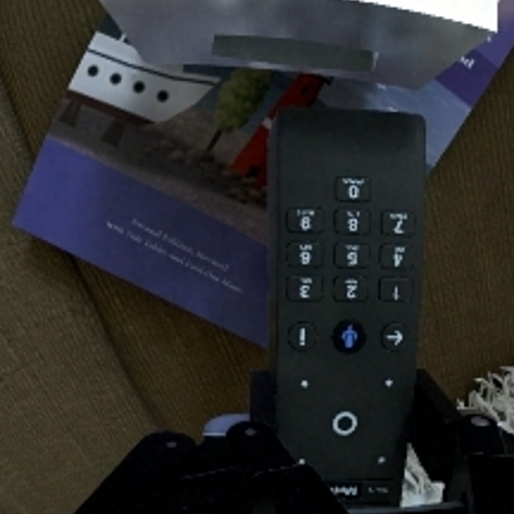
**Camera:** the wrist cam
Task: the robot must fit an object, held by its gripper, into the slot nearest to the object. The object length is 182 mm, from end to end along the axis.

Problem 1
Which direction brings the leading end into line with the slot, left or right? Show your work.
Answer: Leading end at (346, 113), slot at (294, 53)
Gap along the axis ≈ 14.6 mm
Pushed straight in, it lands at (350, 69)
Its miss has a component of 56.9 px right
Scale that way ≈ 3.39 px/mm
Offset = 56.9 / 3.39 = 16.8 mm
=> left
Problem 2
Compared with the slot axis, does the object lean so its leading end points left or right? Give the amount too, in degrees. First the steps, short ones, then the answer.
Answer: Leading end at (346, 113)
50 mm back along its center line: (345, 275)
If it were straight, that would be at (331, 274)
The difference has a component of 14.5 px right
At about 3.26 px/mm, that's 14.5 / 3.26 = 4.4 mm
Its rear end leans asin(4.4 / 50) = 5° that way, so its leading end points left
=> left, 5°
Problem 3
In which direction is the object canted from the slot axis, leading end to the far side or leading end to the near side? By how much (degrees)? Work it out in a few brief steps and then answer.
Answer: If it were straight, the object would be seen about 77° from end-on
It's seen about 77° from end-on
Its rear end leans 77 - 77 = 0°
=> 0°
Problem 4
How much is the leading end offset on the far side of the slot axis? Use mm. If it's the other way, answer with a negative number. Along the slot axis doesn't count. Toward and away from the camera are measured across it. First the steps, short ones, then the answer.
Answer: Leading end at (346, 113), slot at (294, 53)
Gap along the axis ≈ 14.6 mm
Pushed straight in, it lands at (350, 69)
Its miss has a component of 10.5 px to the far side
Scale that way ≈ 1.03 px/mm
Offset = 10.5 / 1.03 = 10.2 mm
=> 10.2
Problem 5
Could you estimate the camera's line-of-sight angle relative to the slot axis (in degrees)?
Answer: 71°
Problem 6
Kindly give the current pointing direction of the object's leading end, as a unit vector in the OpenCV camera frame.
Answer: [0.00, -0.97, -0.24]
